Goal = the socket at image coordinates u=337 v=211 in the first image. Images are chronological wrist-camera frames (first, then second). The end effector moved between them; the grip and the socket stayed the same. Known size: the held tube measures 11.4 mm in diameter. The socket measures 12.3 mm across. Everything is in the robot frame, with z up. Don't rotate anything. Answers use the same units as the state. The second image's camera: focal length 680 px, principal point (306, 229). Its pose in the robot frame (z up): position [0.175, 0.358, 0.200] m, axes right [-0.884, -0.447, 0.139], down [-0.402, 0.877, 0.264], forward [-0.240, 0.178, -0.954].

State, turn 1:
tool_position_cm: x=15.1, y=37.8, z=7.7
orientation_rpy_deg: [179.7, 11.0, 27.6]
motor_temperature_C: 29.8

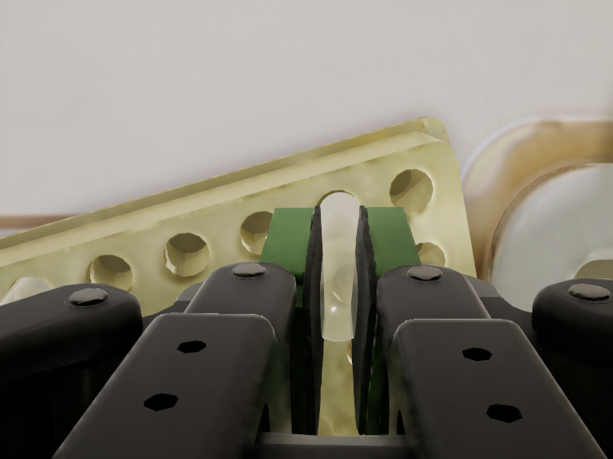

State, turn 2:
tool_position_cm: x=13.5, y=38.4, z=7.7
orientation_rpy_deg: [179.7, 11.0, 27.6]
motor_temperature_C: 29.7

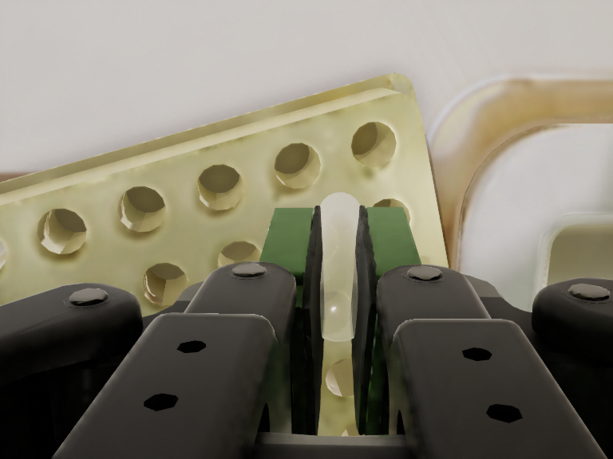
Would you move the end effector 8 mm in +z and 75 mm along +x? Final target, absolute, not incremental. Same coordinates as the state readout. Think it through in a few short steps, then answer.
Now at x=13.5, y=38.4, z=7.7
Move by x=7.5, y=0.0, z=0.8
x: 13.5 + 7.5 = 21.0
y: 38.4 + 0.0 = 38.4
z: 7.7 + 0.8 = 8.5
So: x=21.0, y=38.4, z=8.5
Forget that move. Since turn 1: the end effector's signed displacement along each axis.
x=-1.6, y=0.6, z=0.0
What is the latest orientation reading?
[179.7, 11.0, 27.6]
